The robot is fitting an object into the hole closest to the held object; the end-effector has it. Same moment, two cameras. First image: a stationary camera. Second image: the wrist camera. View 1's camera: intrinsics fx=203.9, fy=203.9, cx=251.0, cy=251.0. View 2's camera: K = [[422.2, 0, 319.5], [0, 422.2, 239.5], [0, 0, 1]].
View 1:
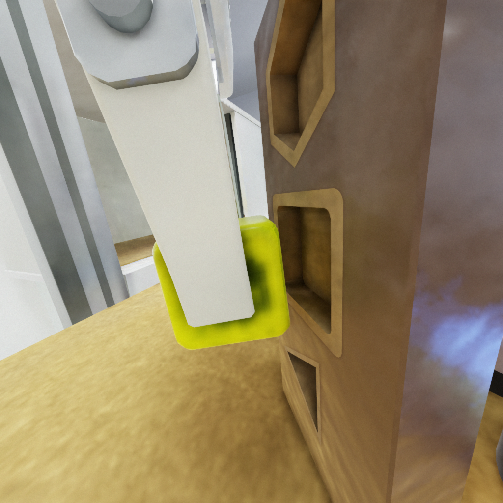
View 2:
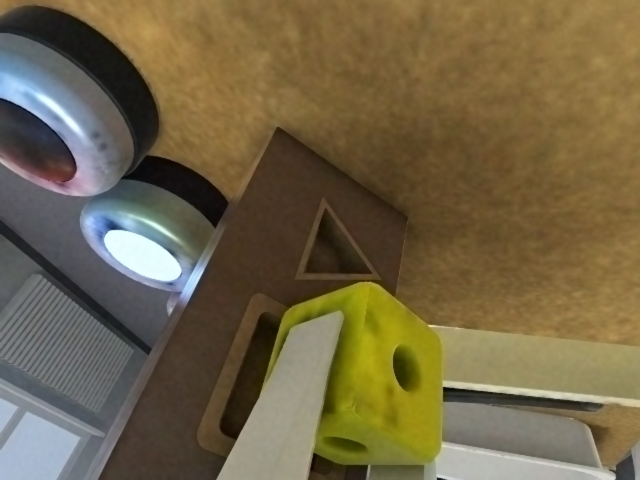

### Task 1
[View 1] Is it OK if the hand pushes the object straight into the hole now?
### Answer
Not yet. Tilt the object's tail end 12 degrees towards the camera, pivoting on its leading end. Then push it straight in.

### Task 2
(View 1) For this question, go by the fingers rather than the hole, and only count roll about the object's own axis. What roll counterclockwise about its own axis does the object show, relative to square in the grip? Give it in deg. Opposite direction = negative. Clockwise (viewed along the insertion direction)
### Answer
2

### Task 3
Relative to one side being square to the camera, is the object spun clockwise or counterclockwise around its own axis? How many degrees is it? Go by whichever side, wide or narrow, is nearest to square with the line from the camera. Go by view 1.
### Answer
Clockwise, 19 degrees
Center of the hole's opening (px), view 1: [299, 260]
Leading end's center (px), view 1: [277, 265]
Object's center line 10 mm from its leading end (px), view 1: [249, 269]
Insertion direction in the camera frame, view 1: [0.97, -0.16, 0.20]
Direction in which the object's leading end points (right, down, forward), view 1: [0.99, -0.16, -0.01]
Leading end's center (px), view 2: [309, 384]
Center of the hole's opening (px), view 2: [294, 389]
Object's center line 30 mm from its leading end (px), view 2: [392, 370]
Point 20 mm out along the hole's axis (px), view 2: [330, 379]
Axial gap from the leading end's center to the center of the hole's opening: 8.5 mm
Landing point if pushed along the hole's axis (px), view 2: [295, 389]
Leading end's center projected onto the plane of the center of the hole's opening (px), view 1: [299, 260]

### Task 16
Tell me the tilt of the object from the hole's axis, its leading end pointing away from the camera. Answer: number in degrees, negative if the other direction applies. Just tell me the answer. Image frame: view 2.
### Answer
-11

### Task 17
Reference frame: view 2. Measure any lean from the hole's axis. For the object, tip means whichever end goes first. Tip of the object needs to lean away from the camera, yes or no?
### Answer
Yes
